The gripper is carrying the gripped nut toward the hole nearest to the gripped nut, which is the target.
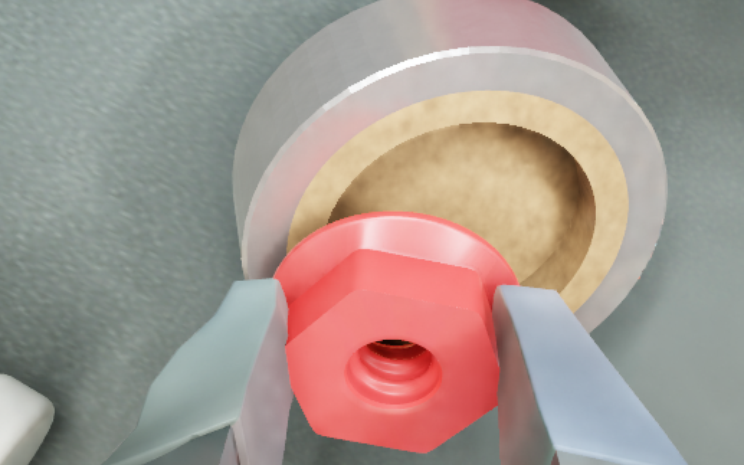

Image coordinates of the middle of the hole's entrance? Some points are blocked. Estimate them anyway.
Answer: (460, 242)

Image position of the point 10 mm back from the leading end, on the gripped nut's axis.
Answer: (393, 362)

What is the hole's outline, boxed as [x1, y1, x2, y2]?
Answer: [322, 122, 595, 346]

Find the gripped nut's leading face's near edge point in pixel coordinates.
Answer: (359, 212)

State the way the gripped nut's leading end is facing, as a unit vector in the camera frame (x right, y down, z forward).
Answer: [0.04, -0.58, 0.81]

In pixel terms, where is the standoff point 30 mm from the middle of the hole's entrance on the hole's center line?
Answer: (521, 394)

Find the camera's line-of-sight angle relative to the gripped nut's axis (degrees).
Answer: 42°

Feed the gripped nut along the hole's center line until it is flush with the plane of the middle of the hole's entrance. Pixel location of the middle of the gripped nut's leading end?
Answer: (386, 281)

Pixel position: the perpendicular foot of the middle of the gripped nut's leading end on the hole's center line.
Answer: (472, 271)

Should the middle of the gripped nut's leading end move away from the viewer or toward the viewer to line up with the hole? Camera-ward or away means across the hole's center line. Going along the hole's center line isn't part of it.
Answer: Toward

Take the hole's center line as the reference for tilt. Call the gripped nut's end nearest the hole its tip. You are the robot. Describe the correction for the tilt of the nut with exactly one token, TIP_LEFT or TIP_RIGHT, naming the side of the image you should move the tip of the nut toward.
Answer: TIP_LEFT

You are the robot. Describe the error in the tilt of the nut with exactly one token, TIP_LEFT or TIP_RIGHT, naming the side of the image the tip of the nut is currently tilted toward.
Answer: TIP_RIGHT

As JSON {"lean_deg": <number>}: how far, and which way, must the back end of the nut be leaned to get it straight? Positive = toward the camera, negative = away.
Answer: {"lean_deg": -4}

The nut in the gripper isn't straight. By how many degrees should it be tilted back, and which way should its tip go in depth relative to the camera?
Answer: 4°, tip toward the camera
